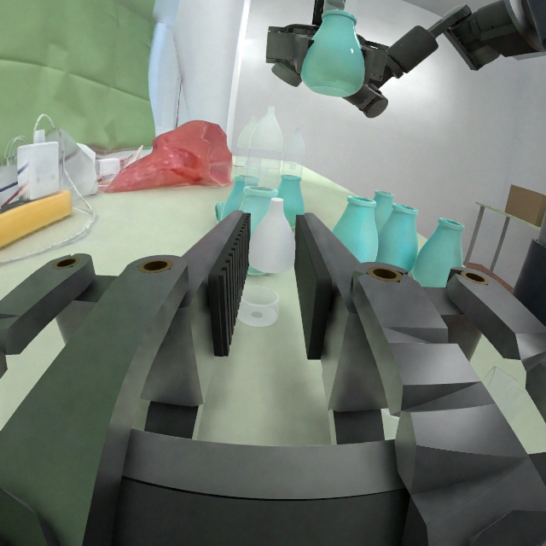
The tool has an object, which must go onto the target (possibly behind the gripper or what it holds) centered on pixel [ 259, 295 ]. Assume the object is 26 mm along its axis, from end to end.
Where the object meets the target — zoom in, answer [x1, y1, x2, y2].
[180, 150, 370, 340]
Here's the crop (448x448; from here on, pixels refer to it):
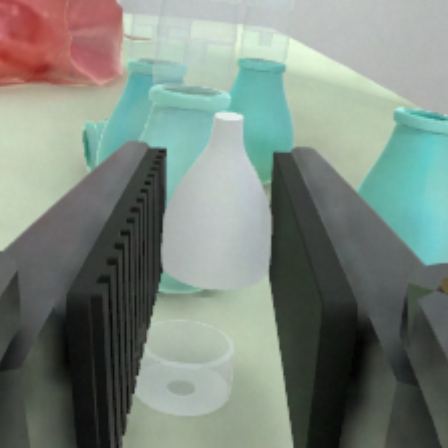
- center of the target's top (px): (186, 341)
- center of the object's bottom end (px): (214, 260)
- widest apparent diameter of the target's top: 98 px
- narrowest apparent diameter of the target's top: 48 px
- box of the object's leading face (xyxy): [158, 233, 271, 291]
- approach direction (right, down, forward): [-0.12, 0.90, 0.42]
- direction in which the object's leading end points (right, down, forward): [-0.09, 0.84, 0.53]
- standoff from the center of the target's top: 20.8 mm
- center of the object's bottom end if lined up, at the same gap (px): (196, 242)
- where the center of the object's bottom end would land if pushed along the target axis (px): (202, 363)

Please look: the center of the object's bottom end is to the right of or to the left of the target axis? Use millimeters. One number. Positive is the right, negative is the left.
+3.5

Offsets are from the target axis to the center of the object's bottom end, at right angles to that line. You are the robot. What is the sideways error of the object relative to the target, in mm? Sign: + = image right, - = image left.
+3.5 mm

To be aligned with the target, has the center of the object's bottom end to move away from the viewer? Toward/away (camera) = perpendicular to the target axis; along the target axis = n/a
yes

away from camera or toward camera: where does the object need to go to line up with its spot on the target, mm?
away from camera, 7.6 mm

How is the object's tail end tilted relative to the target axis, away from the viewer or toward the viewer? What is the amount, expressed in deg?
7 deg toward

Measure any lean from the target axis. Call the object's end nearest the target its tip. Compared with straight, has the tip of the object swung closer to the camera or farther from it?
farther
